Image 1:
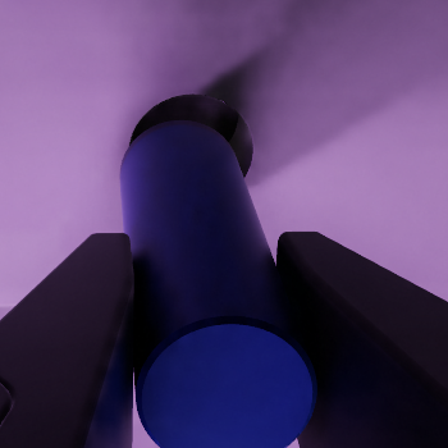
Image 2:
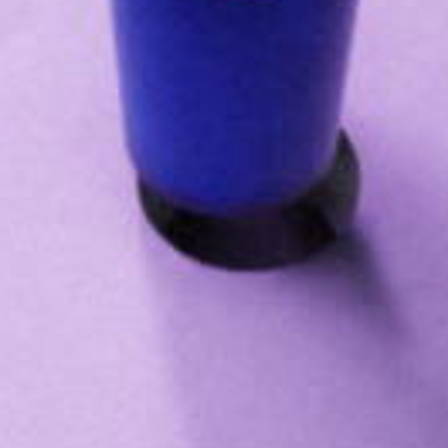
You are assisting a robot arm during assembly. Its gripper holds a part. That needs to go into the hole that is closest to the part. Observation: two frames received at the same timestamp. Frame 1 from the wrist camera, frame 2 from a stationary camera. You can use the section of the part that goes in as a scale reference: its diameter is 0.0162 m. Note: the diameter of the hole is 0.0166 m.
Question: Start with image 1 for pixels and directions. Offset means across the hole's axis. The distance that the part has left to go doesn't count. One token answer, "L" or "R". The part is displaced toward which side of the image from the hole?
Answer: L
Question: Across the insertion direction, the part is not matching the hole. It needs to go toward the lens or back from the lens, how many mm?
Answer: Toward the lens, 1.8 mm.
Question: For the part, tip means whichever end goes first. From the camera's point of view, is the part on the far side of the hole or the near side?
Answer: The far side
